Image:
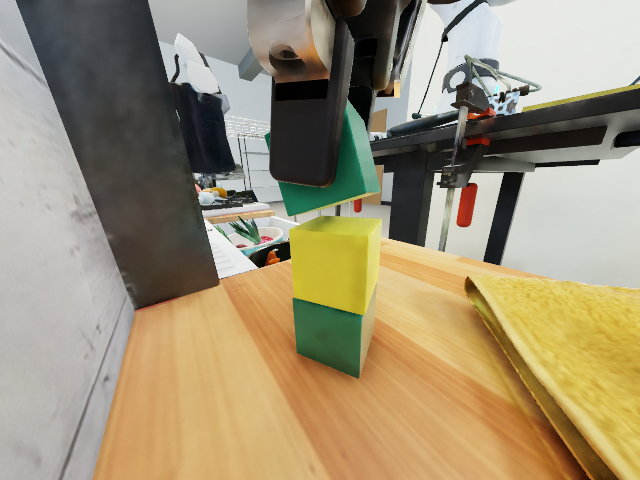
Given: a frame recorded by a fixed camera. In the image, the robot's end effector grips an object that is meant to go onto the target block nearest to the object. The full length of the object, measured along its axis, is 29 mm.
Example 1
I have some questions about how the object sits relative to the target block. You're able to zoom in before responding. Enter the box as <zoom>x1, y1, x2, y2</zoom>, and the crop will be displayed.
<zoom>250, 100, 430, 280</zoom>
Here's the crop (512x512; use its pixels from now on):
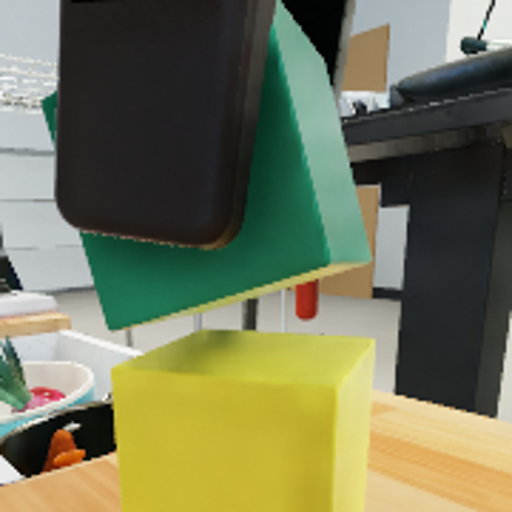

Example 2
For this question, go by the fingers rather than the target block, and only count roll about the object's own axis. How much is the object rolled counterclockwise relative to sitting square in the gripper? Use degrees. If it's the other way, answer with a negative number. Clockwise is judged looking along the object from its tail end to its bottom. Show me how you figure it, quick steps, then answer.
Across its bottom, its midline runs from x=161, y=321 to x=356, y=263
Square in the fingers, that would run from x=162, y=321 to x=356, y=263
So it's rolled about 0°
Answer: 0

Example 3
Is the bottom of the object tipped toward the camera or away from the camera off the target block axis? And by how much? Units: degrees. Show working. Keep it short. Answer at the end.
If it were straight, the object would be seen about 83° from end-on
It's seen about 92° from end-on
Its tail end leans 92 - 83 = 9° away from the camera, so its bottom points toward the camera
Answer: toward, 9 deg

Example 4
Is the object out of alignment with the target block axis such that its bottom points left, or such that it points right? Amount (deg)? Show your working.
Bottom at x=250, y=295
10 mm back along its center line: x=231, y=223
If it were straight, that would be at x=250, y=218
The difference has a component of 19.3 px left
At about 7.49 px/mm, that's 19.3 / 7.49 = 2.6 mm
Its tail end leans asin(2.6 / 10) = 15° that way, so its bottom points right
Answer: right, 15 deg

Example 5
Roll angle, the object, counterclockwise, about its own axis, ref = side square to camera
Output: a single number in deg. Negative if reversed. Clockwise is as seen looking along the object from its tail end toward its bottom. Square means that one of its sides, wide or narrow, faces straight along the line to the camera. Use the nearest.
-20
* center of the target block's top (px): x=253, y=350
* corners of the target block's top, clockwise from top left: x=106, y=366, x=201, y=327, x=377, y=336, x=338, y=387
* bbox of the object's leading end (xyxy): [106, 262, 373, 333]
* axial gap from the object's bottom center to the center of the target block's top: 7.5 mm
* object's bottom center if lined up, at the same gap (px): x=253, y=295
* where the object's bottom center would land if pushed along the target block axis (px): x=250, y=349
